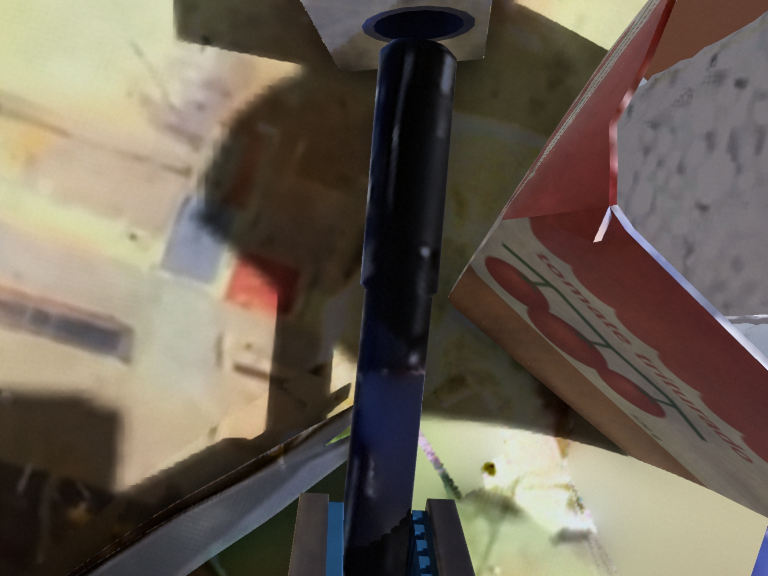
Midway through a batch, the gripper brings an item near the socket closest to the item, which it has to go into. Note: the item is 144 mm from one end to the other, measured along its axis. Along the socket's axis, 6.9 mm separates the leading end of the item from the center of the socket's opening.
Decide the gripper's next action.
Swing the item's tail end 8° to the right, pivoting on its leading end. Shift the item 6.4 mm further from the camera. Then guide it straight in.
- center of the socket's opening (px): (418, 26)
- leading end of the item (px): (418, 46)
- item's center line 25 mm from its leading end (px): (407, 165)
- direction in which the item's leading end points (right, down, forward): [0.09, -1.00, 0.00]
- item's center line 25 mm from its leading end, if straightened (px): (425, 165)
